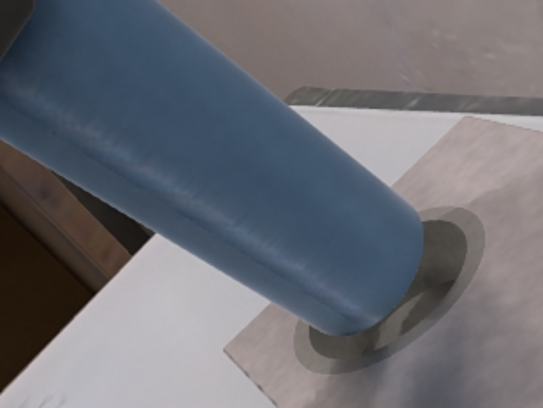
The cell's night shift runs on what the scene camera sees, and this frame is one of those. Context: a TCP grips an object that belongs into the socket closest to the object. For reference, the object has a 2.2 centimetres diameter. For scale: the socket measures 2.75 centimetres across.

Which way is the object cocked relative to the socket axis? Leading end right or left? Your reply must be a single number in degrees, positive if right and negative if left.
12
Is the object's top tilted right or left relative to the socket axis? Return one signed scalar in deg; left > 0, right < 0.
12
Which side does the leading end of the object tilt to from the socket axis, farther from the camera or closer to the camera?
farther
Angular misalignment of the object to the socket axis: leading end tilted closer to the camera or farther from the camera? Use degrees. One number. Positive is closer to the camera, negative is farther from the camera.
-14
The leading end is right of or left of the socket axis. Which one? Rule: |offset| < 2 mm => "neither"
neither
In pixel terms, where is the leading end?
x=362, y=266
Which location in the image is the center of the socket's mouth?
x=384, y=287
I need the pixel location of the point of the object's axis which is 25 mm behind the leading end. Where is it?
x=237, y=179
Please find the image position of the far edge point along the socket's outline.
x=358, y=254
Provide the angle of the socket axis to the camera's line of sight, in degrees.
61
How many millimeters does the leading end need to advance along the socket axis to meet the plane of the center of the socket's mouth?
5 mm
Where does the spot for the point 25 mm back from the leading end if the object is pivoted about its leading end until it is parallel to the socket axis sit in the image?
x=255, y=132
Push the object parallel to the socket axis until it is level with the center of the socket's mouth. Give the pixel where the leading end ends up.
x=383, y=292
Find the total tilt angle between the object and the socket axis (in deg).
19
